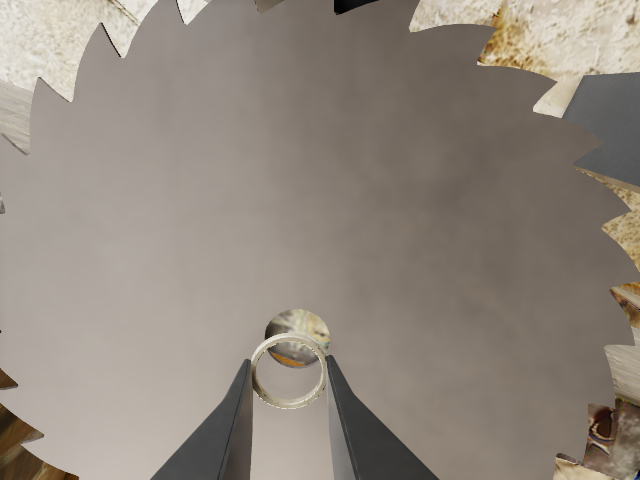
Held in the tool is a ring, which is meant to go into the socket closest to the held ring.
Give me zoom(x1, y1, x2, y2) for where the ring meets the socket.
zoom(180, 280, 370, 470)
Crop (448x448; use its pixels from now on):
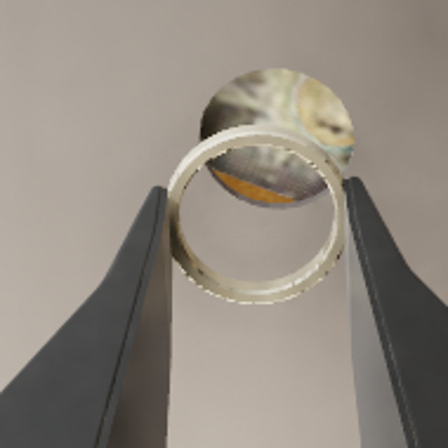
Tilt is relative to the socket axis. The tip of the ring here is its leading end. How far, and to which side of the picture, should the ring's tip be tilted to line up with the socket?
4° to the right
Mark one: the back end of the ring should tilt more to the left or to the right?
left
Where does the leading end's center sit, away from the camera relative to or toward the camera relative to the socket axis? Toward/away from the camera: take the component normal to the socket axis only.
Toward
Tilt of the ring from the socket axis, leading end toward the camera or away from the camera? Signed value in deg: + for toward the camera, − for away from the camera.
-6
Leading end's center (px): x=257, y=210
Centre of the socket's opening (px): x=276, y=140
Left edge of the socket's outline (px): x=198, y=126
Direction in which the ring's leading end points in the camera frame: [-0.06, -0.20, 0.98]
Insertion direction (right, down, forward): [0.04, -0.29, 0.96]
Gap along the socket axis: 36.5 mm
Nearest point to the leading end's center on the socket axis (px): x=258, y=243
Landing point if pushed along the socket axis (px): x=275, y=110
